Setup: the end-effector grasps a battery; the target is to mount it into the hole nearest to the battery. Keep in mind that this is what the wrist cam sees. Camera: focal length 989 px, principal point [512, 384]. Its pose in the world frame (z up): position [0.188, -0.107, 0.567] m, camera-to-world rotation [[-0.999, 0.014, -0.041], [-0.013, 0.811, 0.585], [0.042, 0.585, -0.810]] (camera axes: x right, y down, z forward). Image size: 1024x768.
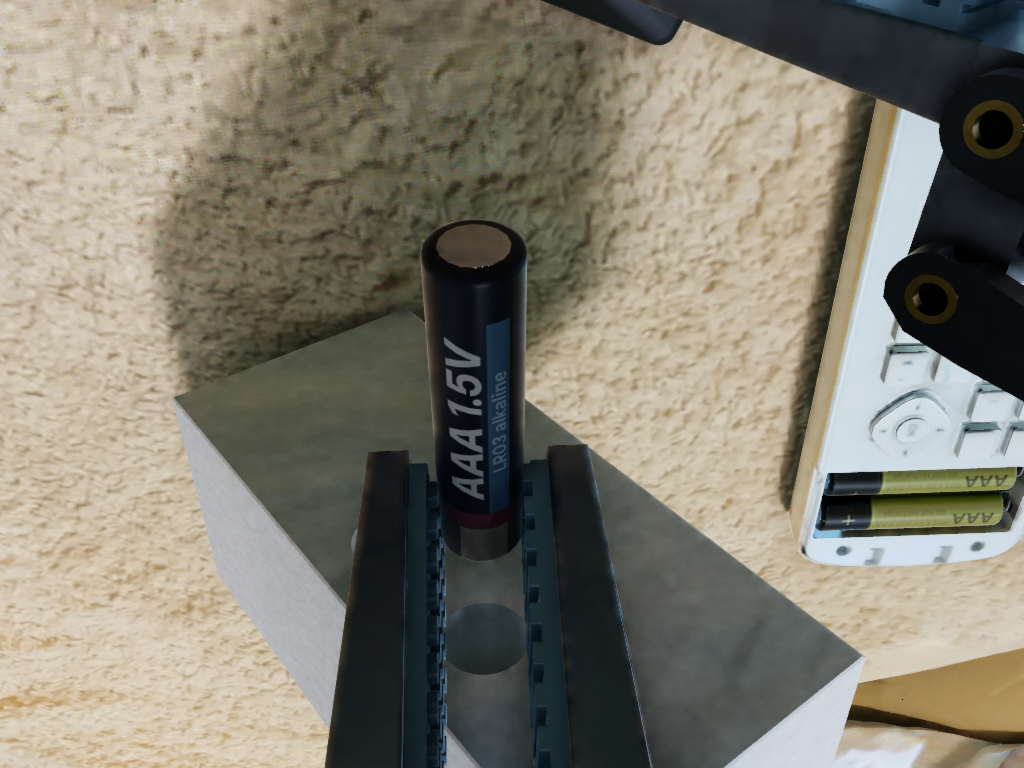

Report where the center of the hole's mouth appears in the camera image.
[484, 637]
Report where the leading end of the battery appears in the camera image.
[482, 536]
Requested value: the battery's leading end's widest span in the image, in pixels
79
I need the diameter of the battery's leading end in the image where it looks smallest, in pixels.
63
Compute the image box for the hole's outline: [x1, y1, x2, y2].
[439, 603, 529, 674]
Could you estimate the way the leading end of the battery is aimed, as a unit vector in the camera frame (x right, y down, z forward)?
[0.00, 0.73, 0.68]
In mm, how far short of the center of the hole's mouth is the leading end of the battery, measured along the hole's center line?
19 mm
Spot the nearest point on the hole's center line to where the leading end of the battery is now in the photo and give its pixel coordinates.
[480, 536]
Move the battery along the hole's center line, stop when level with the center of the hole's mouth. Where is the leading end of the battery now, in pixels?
[485, 637]
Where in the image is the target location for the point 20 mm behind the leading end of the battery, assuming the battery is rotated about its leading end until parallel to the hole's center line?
[477, 410]
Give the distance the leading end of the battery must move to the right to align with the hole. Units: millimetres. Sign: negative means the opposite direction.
0
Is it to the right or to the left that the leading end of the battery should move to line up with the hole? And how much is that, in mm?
0 mm
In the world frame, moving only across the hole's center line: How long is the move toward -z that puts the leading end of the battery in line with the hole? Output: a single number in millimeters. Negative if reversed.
0
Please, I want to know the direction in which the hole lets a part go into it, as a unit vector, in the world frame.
[-0.02, 1.00, 0.00]
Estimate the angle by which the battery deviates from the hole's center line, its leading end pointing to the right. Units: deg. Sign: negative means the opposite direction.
-0.3
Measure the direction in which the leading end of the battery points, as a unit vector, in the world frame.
[-0.01, 0.99, -0.13]
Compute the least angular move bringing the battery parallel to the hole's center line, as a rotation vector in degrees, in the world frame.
[7, 0, 0]
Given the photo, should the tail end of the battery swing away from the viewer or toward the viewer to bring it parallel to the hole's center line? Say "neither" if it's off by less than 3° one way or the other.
away
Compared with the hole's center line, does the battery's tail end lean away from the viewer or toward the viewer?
toward
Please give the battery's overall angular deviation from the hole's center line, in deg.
7.3
